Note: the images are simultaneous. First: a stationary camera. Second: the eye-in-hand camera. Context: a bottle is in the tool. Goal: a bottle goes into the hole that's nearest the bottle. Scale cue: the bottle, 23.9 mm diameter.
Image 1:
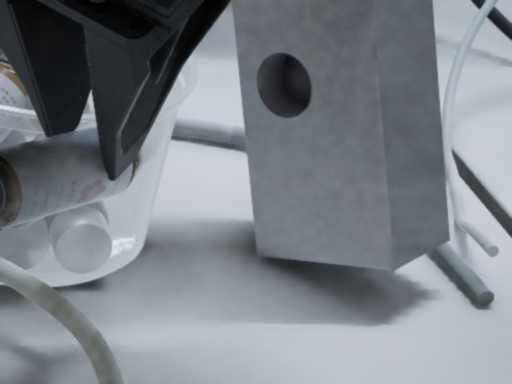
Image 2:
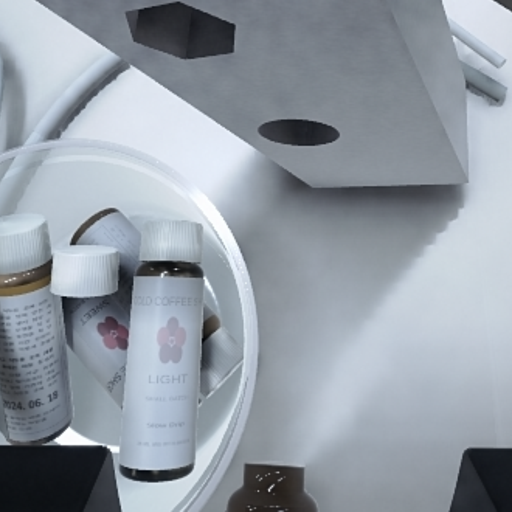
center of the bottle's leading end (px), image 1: x=123, y=156
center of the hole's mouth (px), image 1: x=283, y=85
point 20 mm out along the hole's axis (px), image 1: x=252, y=96
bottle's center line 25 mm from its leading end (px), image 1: x=76, y=168
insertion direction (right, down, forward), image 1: [0.58, -0.25, 0.77]
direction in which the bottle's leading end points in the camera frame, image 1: [0.54, -0.18, 0.82]
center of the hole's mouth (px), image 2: x=298, y=133
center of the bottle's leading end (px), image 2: x=274, y=464
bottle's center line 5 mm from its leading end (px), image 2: x=273, y=486
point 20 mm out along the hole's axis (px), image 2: x=294, y=198
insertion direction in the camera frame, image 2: [0.08, -0.95, 0.31]
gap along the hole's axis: 90 mm
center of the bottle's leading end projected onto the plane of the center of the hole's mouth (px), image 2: x=296, y=139
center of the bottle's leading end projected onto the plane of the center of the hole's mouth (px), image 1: x=278, y=99
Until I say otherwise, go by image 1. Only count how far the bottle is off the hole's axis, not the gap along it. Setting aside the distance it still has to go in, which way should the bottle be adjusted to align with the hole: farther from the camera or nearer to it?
Nearer
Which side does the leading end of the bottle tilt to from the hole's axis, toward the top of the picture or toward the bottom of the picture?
down
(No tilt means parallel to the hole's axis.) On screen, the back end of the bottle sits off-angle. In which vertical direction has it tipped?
Up
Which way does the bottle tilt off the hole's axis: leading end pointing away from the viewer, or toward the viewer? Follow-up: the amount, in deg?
4° away
